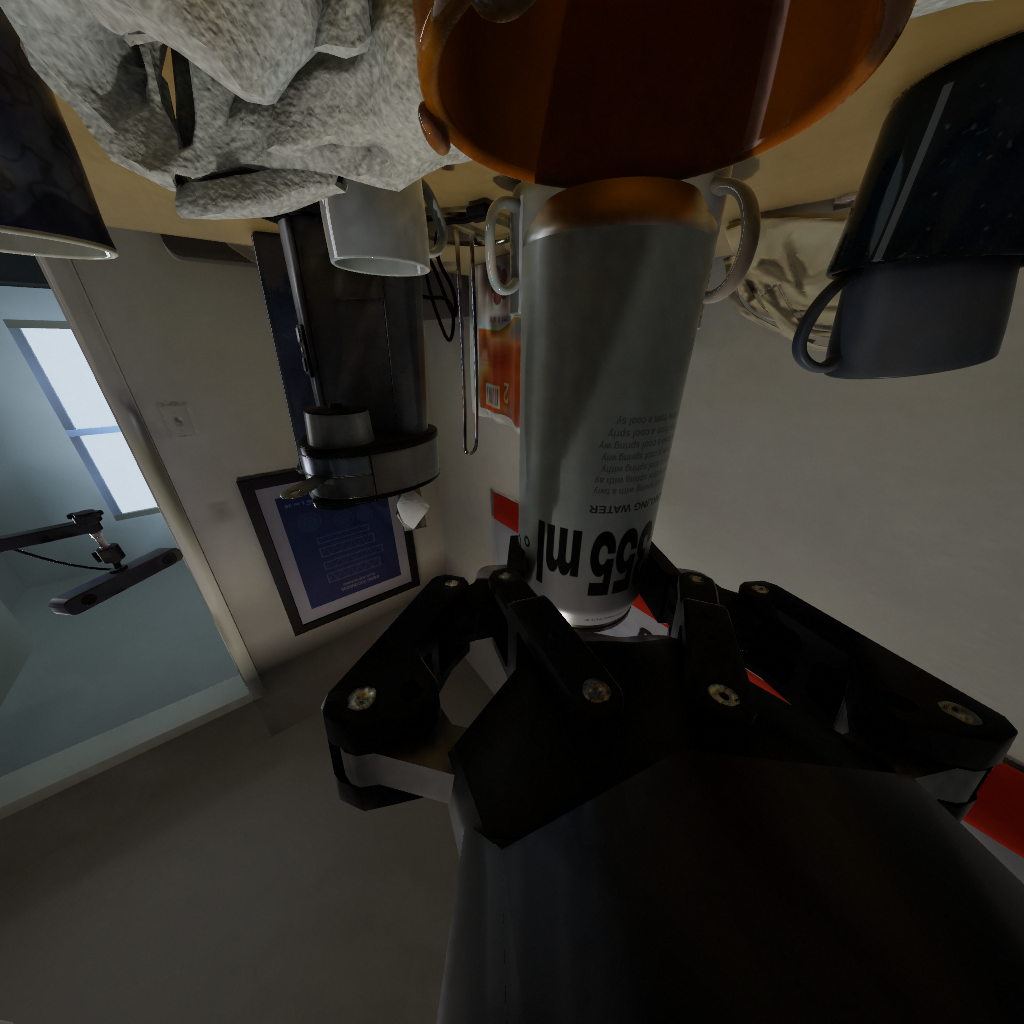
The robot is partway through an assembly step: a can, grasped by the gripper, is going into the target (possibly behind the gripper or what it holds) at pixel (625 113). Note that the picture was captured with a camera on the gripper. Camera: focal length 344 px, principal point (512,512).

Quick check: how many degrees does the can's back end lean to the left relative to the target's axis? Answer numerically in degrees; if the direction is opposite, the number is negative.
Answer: -1
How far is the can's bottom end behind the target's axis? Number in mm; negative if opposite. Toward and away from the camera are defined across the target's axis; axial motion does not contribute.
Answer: 31.4
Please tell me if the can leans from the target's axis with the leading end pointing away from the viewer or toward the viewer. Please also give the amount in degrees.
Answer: 1 degree toward
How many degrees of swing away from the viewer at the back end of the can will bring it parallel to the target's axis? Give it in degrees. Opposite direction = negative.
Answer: -1
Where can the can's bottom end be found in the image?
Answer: (617,205)
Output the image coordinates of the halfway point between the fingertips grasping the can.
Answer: (576,551)
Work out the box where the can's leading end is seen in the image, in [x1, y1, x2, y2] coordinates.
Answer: [540, 171, 704, 227]
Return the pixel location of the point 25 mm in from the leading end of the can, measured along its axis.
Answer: (607,301)
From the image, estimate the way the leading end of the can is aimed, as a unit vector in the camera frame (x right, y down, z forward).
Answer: [0.00, -0.89, -0.45]
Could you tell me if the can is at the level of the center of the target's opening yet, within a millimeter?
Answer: No
